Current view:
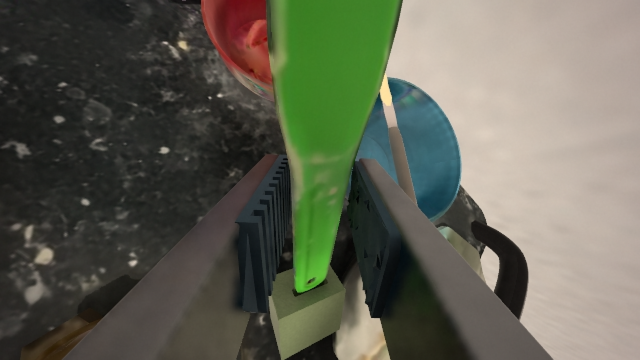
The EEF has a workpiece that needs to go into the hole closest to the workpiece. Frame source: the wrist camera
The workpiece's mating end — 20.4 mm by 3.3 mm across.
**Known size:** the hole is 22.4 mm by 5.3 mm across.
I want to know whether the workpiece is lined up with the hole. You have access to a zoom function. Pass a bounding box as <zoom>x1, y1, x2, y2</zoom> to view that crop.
<zoom>230, 140, 420, 330</zoom>
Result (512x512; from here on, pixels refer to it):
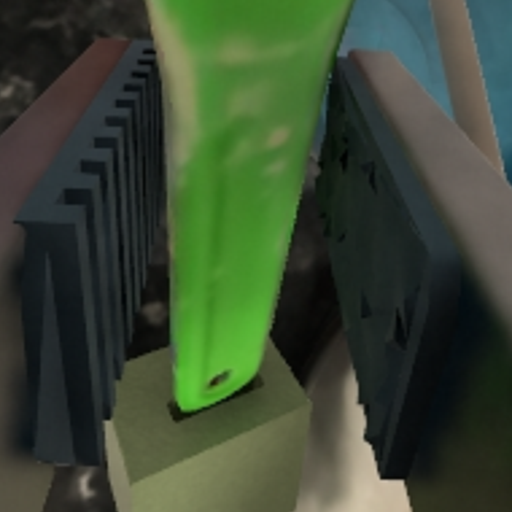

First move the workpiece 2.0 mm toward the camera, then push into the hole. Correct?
No. That move goes the wrong way. Swing the workpiece's rear end 14.2° away from the camera, pivoting on its leading end. Roll it 2.2° clockwise, as seen from its rear end. Move the workpiece 2.0 mm away from the camera. Then push it straight in.

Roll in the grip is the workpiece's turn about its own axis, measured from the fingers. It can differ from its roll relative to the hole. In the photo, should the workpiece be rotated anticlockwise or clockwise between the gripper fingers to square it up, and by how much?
It should be rotated 28.7° clockwise between the fingers.
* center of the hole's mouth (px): [216, 393]
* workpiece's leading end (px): [217, 393]
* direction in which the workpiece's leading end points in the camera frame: [-0.08, 0.76, 0.64]
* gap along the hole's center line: 2.7 mm
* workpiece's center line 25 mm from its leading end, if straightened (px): [220, 311]
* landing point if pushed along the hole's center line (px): [217, 402]
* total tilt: 14.3°
